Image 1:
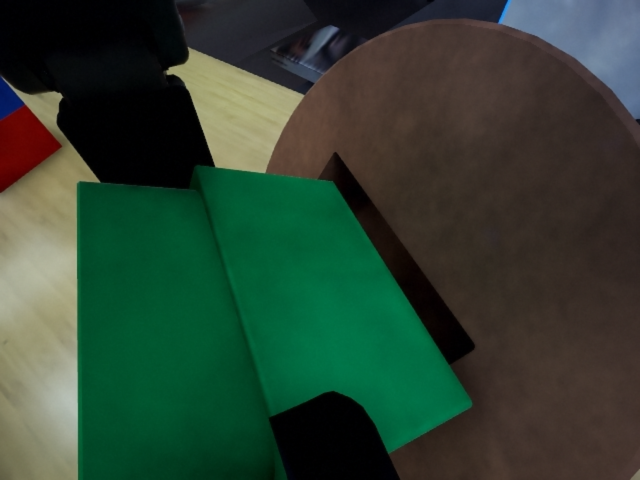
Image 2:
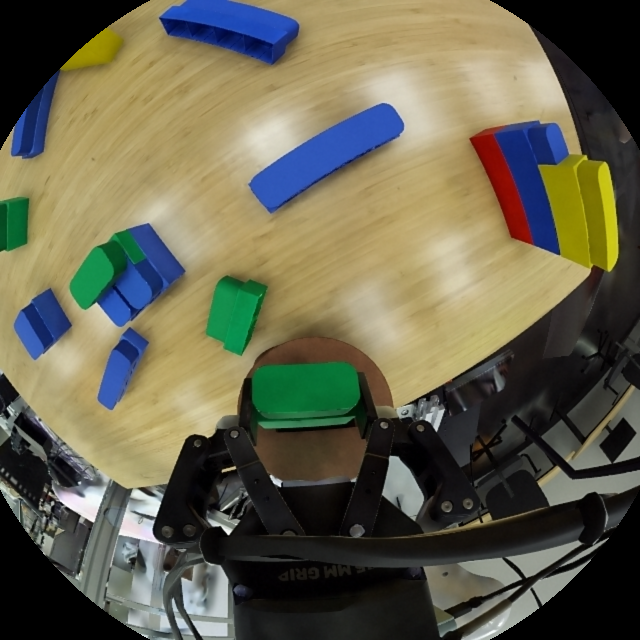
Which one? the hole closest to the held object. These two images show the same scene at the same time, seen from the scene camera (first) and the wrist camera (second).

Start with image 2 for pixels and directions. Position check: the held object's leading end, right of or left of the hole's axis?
Left
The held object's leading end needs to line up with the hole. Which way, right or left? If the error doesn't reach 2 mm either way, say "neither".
Right
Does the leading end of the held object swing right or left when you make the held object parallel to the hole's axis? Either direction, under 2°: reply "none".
none
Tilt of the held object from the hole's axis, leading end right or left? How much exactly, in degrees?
Left, 1°
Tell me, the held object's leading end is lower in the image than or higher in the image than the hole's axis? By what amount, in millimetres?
Higher, 0.7 mm
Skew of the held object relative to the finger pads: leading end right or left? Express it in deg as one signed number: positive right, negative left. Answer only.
0
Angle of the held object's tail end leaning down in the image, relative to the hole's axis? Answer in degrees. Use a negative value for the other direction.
-3
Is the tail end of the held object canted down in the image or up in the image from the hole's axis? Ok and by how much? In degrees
Up, 3°
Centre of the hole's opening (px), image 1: (356, 269)
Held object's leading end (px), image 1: (354, 304)
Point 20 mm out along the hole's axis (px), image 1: (298, 274)
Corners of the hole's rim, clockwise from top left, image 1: (335, 150), (477, 347), (380, 408), (288, 226)
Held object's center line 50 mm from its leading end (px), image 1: (138, 339)
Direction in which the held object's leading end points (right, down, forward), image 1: [0.81, -0.01, 0.59]
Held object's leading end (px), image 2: (303, 407)
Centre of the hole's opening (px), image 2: (316, 409)
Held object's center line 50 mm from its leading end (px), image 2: (305, 390)
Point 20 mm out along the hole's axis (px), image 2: (317, 405)
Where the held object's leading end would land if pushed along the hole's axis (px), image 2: (304, 408)
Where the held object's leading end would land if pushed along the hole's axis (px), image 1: (369, 301)
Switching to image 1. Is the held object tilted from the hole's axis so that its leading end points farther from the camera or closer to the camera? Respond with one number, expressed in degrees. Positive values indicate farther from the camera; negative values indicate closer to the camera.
-3
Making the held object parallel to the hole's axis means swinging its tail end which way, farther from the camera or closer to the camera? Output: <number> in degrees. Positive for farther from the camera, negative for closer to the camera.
-3
